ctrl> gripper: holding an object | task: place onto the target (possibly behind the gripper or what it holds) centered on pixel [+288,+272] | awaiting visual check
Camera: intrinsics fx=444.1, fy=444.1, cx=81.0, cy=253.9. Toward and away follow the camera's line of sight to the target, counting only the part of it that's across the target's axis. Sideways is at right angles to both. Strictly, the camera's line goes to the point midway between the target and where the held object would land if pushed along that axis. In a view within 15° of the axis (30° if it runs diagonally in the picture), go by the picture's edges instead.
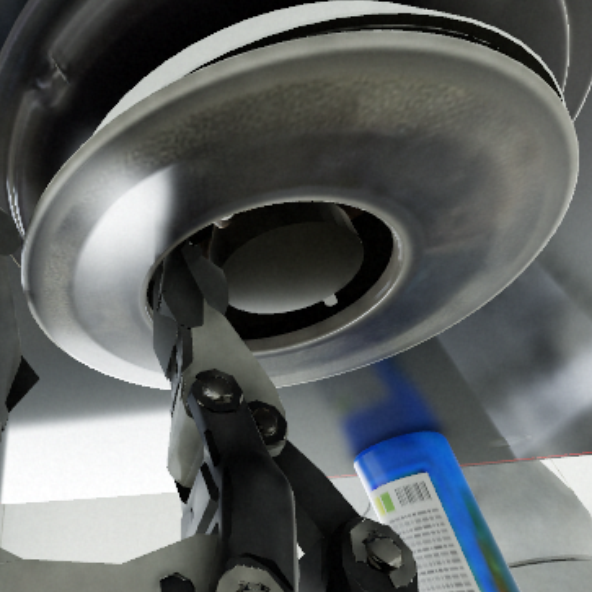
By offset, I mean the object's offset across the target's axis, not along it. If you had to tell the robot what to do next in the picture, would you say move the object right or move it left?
I'd say move it right.
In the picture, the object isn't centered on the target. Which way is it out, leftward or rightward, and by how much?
Leftward, 7.2 mm
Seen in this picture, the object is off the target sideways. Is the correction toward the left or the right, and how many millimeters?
Toward the right, 7.2 mm
